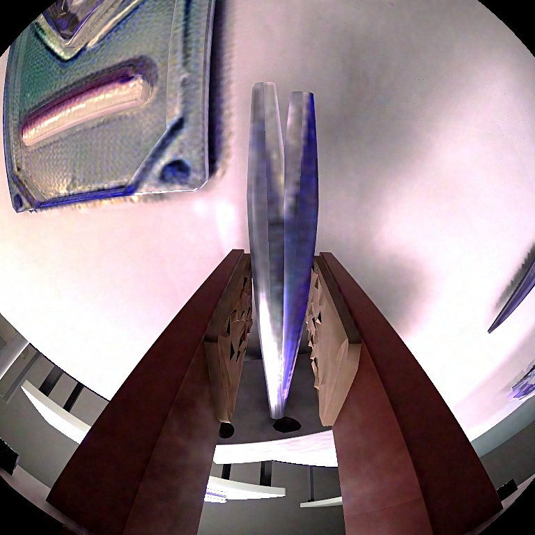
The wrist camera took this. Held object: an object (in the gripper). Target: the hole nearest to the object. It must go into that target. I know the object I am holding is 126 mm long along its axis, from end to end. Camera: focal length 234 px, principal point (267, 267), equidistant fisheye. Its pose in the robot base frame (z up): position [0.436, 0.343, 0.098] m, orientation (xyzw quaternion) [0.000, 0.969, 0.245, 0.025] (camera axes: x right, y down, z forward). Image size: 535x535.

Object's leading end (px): (276, 416)
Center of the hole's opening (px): (286, 424)
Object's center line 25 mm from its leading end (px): (277, 387)
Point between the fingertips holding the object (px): (280, 289)
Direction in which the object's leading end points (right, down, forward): [0.01, 0.91, 0.41]
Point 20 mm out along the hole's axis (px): (289, 405)
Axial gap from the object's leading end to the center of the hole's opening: 0 mm
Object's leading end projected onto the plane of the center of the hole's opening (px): (276, 416)
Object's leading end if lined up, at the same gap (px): (286, 424)
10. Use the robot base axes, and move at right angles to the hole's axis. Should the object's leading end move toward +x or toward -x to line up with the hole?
-x
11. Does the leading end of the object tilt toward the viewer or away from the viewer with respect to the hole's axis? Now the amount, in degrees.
4.4° toward
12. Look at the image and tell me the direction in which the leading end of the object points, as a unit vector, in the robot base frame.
[0.00, 1.00, 0.08]
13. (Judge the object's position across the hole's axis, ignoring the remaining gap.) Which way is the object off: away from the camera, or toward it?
away
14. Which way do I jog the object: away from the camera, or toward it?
toward
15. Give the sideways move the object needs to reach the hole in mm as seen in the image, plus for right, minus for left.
+5 mm
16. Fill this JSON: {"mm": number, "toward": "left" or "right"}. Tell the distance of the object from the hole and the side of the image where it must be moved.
{"mm": 5, "toward": "right"}
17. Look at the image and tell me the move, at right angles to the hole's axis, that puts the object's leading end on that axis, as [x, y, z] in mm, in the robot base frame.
[-4.8, 0.0, 4.2]
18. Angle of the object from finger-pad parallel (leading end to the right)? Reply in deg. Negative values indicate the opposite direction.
+1.4
